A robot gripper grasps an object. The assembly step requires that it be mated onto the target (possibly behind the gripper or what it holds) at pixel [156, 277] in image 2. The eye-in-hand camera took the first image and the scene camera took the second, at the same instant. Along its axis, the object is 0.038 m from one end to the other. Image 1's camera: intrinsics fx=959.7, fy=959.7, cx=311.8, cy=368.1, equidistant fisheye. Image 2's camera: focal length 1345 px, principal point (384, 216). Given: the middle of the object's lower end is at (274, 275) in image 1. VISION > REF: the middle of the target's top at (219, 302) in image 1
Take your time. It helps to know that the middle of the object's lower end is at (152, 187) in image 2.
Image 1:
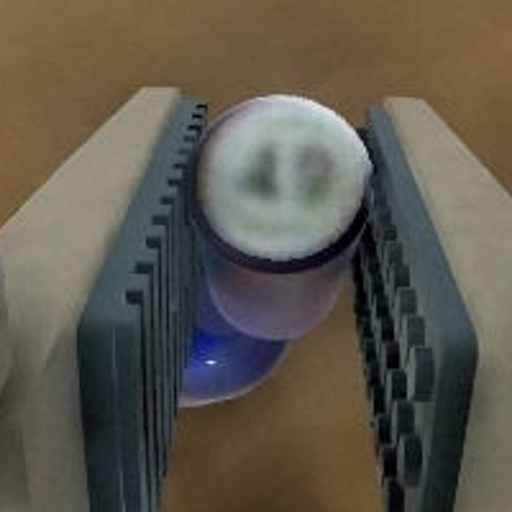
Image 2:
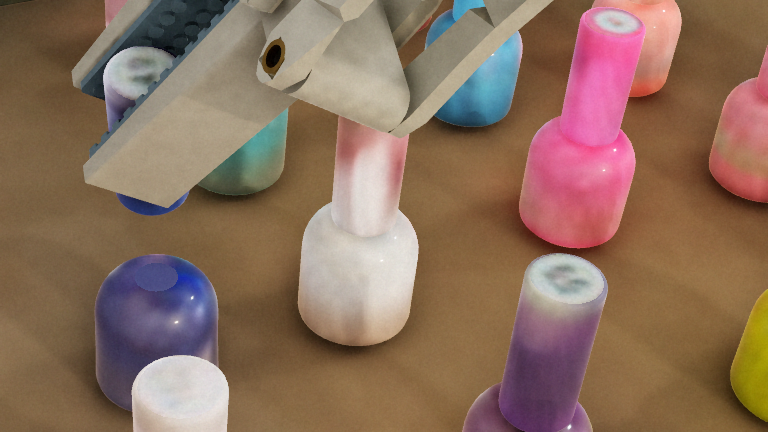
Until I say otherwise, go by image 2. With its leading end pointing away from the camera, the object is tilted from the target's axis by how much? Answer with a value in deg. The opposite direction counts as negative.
15

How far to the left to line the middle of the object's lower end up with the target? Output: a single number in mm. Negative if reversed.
-0.6

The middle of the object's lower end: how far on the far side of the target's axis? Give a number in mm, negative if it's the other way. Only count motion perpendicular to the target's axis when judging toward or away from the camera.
1.7

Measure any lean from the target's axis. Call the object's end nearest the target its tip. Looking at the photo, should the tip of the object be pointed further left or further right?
It should be pointed further left.

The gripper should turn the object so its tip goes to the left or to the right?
So the tip goes to the left.

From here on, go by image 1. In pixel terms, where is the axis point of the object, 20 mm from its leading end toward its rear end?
(276, 232)

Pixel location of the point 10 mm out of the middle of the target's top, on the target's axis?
(233, 293)

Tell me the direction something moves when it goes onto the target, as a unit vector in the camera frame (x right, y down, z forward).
[-0.30, 0.06, 0.95]

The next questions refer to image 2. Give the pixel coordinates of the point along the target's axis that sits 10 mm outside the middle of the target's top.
(156, 244)

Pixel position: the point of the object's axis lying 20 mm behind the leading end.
(148, 129)

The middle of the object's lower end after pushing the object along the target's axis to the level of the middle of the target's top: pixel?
(153, 272)

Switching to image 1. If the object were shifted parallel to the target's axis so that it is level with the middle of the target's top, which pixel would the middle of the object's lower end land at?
(230, 301)
